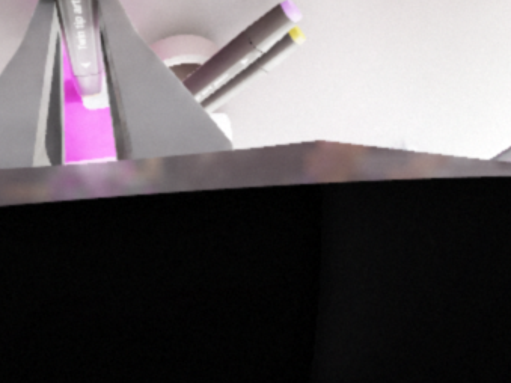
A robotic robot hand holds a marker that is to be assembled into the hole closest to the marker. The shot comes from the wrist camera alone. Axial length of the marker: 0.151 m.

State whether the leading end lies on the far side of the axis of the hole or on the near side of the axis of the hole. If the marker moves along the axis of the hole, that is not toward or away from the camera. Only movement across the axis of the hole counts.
far side
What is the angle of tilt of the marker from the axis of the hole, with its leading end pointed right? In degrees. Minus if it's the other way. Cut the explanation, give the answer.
-3.1
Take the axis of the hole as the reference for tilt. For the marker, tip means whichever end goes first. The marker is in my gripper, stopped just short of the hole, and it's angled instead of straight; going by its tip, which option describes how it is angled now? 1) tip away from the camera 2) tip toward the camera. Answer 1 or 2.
1
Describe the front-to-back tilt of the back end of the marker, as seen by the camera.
Leaning toward the camera
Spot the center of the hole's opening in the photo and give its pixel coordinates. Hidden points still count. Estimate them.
(100, 92)
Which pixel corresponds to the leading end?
(89, 87)
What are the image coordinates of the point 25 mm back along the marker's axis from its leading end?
(86, 64)
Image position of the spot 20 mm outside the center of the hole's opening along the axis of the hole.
(93, 65)
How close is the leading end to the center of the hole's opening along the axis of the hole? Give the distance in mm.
2 mm
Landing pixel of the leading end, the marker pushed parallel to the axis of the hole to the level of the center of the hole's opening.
(90, 90)
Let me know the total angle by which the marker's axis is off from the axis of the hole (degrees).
15.2°
